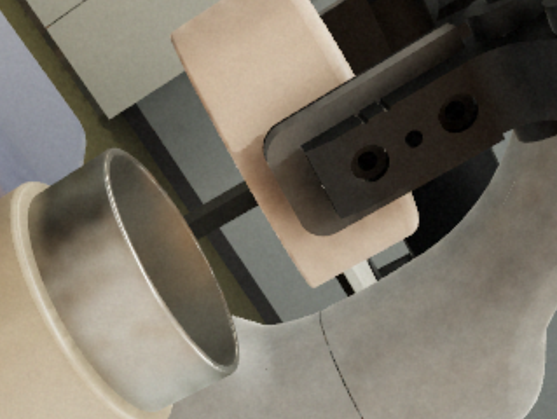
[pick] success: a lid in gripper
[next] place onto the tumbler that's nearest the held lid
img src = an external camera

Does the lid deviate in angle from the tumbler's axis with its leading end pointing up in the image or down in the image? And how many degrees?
Down, 0.7°
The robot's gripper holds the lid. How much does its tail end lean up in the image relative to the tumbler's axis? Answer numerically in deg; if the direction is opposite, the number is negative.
0.7
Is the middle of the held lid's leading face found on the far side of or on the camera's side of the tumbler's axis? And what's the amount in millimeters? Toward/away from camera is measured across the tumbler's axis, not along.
Far side, 9.7 mm
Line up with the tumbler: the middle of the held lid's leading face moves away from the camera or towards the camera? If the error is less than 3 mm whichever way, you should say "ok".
Towards
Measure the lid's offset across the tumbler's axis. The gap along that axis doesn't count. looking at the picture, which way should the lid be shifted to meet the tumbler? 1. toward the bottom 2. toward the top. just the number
1
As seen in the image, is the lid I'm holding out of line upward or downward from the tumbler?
upward
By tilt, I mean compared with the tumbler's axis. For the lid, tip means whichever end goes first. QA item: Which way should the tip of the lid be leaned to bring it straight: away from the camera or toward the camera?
The tip should be leaned 5.2° away from the camera.
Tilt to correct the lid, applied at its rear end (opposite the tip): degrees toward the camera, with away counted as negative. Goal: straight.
5.2°
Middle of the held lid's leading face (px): [242, 163]
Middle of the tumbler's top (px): [177, 259]
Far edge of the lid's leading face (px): [248, 164]
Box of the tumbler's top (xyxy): [104, 146, 240, 372]
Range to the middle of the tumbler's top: 20.0 cm
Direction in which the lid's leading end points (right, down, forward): [-0.84, 0.47, 0.26]
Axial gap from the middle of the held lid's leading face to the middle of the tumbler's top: 21.2 mm
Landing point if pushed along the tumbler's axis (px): [162, 211]
